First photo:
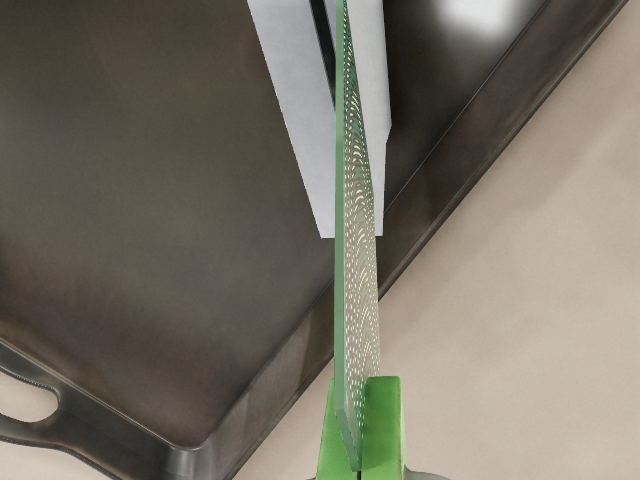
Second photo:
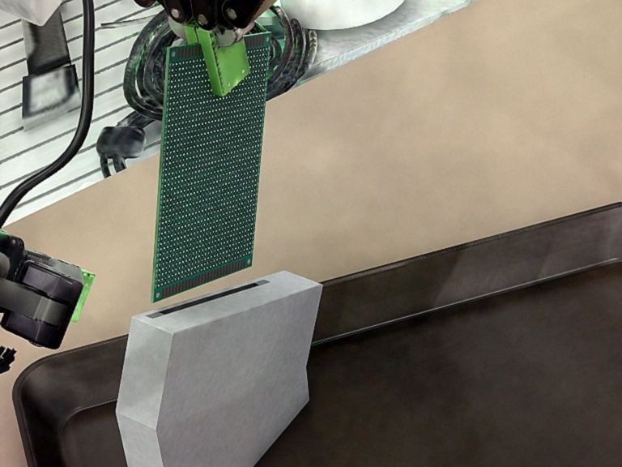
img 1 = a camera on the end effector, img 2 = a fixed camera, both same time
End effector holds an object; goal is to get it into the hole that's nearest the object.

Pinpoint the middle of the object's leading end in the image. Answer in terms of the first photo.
(357, 97)
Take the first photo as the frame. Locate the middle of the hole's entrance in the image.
(335, 85)
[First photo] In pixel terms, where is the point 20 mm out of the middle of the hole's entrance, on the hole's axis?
(330, 134)
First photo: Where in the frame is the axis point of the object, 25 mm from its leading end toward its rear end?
(358, 156)
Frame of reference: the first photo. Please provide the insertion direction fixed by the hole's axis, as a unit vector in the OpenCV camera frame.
[0.08, -0.81, 0.58]
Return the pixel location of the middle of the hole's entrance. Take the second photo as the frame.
(211, 297)
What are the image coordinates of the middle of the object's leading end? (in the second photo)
(203, 283)
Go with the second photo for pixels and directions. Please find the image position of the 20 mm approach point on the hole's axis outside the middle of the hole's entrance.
(218, 259)
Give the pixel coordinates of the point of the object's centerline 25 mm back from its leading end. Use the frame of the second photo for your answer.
(207, 234)
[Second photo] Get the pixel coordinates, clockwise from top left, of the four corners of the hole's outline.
(158, 312), (254, 282), (259, 285), (164, 314)
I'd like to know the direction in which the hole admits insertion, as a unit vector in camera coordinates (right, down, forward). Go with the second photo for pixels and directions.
[-0.19, 0.94, 0.27]
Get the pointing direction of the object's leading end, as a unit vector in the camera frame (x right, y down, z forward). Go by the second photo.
[-0.09, 0.95, 0.29]
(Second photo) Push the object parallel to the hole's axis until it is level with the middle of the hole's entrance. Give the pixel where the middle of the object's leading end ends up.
(201, 293)
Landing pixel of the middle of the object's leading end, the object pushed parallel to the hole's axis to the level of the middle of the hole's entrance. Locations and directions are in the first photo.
(358, 85)
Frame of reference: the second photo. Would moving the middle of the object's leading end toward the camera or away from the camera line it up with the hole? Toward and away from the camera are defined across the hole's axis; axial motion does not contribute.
toward
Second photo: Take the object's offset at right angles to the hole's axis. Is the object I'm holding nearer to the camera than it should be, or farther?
It's farther than it should be.
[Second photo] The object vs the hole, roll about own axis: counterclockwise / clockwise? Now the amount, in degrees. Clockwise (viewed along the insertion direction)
2 deg clockwise
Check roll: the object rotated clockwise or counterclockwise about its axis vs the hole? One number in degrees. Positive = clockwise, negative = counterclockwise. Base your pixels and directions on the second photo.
2
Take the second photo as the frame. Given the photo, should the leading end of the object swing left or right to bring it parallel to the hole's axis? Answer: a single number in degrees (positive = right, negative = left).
-6
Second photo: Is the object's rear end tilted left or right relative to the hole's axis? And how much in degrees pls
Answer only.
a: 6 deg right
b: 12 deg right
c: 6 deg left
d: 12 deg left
c
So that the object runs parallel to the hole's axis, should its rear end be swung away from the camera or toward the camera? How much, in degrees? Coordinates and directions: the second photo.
1 deg away
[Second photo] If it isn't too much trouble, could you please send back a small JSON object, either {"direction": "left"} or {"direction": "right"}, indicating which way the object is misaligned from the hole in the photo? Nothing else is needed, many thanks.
{"direction": "left"}
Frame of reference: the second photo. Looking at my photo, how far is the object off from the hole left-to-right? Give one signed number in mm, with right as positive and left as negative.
-5.2 mm
